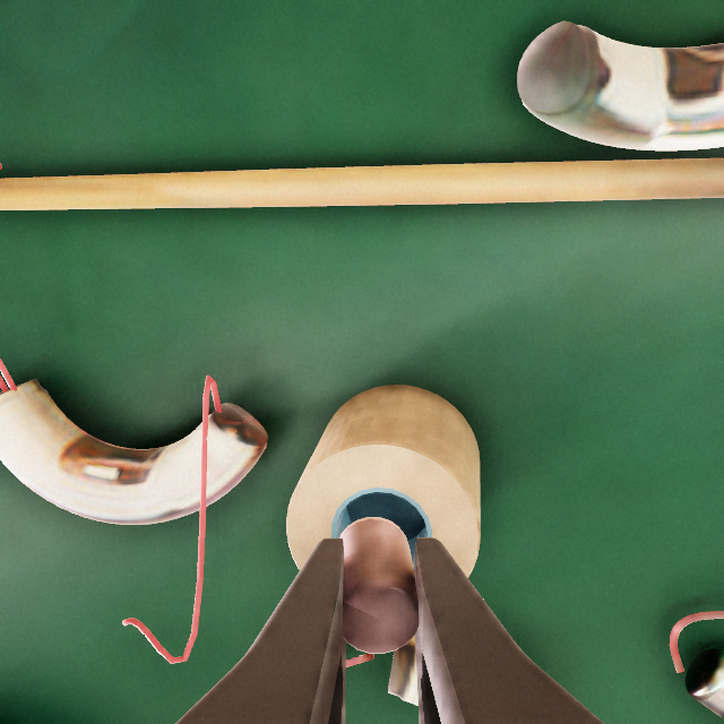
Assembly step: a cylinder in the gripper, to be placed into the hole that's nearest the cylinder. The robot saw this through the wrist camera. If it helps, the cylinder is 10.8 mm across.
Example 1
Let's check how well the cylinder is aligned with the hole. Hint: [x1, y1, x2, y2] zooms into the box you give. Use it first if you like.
[220, 410, 490, 680]
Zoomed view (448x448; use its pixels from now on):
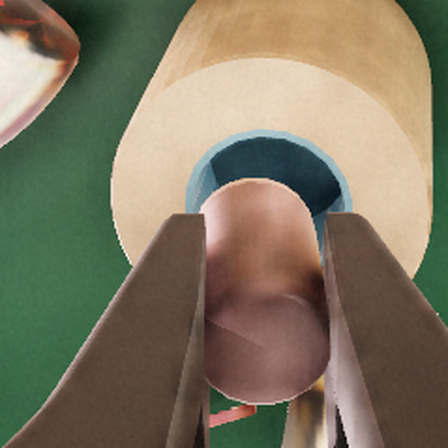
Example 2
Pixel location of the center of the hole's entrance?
[268, 207]
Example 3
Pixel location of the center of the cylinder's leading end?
[253, 228]
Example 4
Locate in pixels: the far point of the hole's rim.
[251, 273]
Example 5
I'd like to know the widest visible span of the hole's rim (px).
152 px
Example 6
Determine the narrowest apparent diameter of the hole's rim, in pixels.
137 px
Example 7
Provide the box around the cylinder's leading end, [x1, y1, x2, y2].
[193, 174, 313, 282]
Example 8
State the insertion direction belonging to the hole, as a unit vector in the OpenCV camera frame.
[0.13, -0.26, 0.96]
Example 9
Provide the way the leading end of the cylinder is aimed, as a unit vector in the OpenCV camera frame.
[-0.03, -0.27, 0.96]
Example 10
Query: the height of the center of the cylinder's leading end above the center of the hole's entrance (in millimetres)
11 mm
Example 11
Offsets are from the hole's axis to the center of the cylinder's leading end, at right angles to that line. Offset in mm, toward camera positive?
3 mm
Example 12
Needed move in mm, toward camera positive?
-3 mm
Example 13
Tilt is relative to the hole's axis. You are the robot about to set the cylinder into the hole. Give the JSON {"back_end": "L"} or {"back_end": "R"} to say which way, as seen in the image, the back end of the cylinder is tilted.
{"back_end": "R"}
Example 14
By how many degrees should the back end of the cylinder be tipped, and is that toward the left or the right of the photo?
9°, toward the left.
